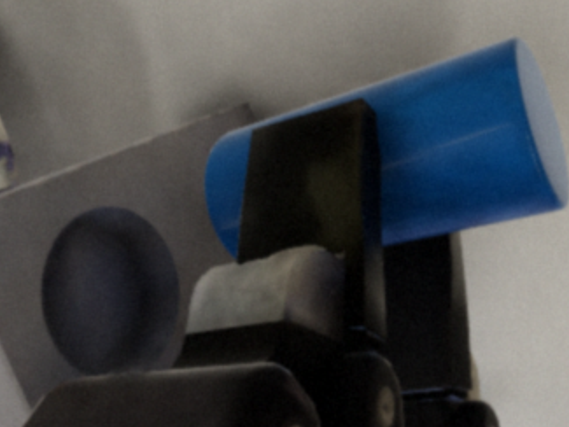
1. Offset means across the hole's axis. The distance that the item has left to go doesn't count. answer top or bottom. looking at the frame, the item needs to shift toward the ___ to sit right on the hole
bottom

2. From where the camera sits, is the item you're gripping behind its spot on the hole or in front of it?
Behind

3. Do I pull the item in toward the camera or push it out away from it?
Pull it in toward the camera, 15.4 mm.
